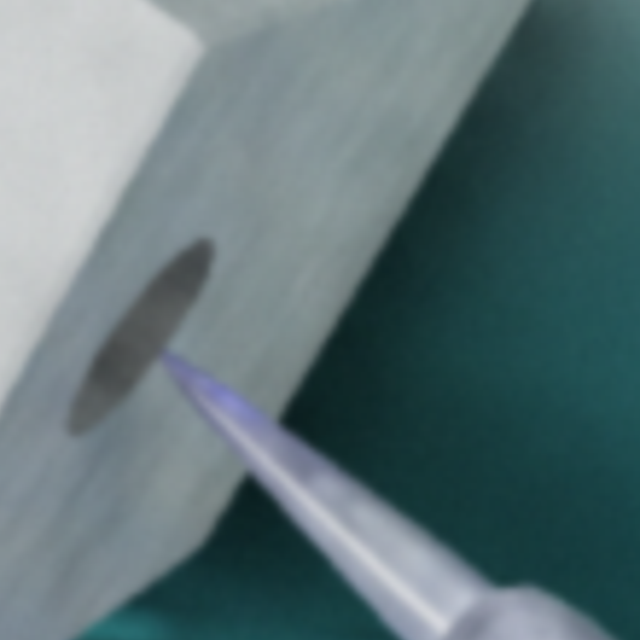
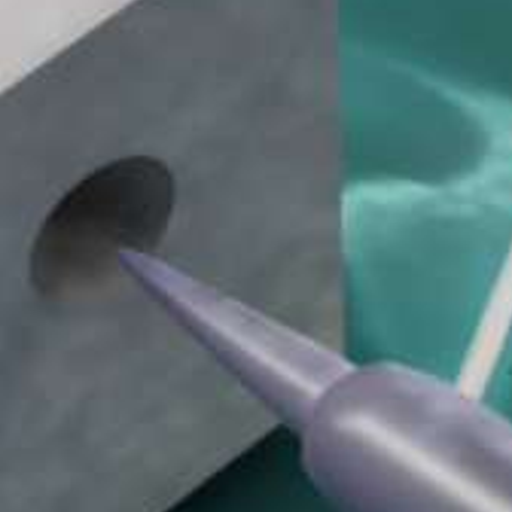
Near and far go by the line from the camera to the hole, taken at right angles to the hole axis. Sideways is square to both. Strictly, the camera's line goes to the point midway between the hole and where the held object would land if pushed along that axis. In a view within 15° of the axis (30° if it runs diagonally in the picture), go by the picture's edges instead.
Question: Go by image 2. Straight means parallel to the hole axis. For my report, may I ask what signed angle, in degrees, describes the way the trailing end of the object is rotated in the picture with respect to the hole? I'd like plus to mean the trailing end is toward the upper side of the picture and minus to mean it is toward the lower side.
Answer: +5°

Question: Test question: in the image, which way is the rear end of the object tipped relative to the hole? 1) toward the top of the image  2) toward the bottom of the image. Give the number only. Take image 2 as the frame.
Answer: 1

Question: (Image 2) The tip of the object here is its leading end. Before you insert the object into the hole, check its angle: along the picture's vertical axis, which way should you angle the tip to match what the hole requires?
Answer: Up

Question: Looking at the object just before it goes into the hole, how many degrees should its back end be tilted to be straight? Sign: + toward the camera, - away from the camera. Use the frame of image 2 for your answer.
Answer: -14°
